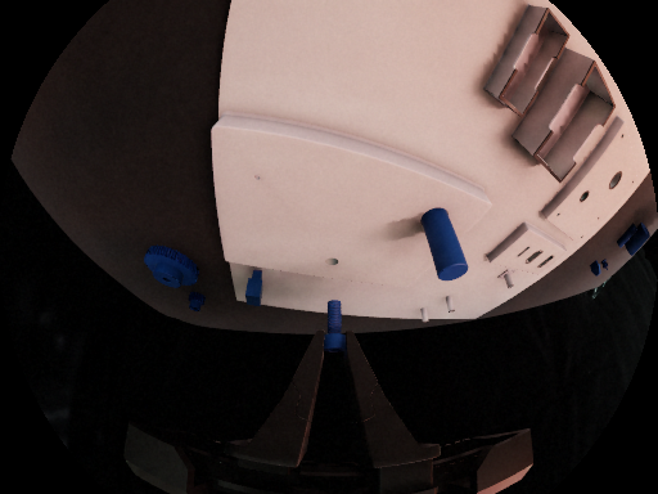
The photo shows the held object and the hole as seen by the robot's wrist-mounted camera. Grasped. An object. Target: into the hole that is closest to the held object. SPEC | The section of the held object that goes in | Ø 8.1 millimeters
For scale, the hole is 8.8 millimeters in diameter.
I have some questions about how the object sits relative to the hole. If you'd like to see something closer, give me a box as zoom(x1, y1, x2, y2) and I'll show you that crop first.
zoom(260, 240, 400, 380)
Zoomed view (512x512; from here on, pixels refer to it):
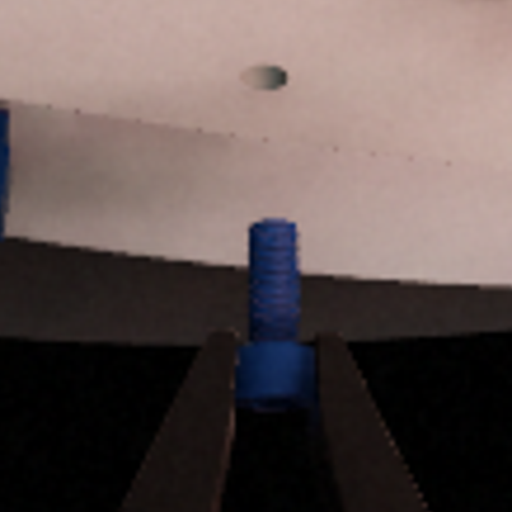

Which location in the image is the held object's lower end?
(273,228)

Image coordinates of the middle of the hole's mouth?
(263,78)

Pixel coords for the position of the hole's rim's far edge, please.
(263,91)

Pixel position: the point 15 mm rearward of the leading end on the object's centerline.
(273,318)

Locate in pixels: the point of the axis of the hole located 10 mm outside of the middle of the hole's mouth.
(263,125)

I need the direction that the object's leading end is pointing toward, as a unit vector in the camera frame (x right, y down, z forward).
[0.01, -0.80, 0.60]

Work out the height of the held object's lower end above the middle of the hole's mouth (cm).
3.21

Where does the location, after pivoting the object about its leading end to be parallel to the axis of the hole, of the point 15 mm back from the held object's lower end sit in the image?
(273,318)

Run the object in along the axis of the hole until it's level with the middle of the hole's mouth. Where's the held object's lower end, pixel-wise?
(272,61)

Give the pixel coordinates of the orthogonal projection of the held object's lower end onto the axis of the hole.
(263,241)

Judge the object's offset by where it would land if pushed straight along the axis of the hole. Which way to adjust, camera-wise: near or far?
Far.

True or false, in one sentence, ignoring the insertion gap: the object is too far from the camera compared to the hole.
False, it is not too far from the camera.

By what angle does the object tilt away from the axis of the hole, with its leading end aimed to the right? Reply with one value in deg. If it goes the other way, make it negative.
0
